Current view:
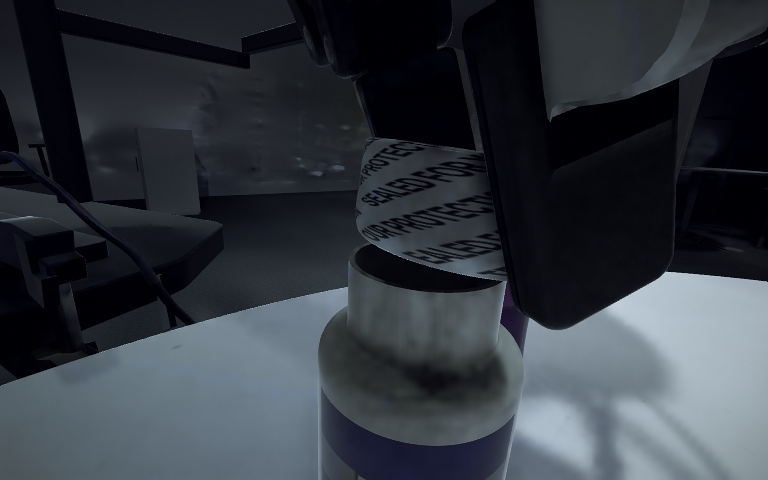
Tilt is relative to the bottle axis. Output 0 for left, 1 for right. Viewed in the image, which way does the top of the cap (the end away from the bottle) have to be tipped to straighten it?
0
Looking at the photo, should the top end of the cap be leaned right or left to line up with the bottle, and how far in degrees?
Left, 6°
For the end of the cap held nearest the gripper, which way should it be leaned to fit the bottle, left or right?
left
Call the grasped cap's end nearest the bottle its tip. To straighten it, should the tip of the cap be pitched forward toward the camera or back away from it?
The tip should be pitched back away from the camera.
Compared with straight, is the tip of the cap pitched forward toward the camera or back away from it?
The tip is pitched forward toward the camera.
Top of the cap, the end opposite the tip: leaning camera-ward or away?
Away
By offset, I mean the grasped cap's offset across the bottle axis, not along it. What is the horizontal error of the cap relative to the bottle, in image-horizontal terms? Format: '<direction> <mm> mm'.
right 6 mm
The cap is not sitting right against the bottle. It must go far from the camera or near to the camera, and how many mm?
Far from the camera, by 7 mm.
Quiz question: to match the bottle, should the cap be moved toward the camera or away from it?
Away from it
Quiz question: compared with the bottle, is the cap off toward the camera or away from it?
Toward it
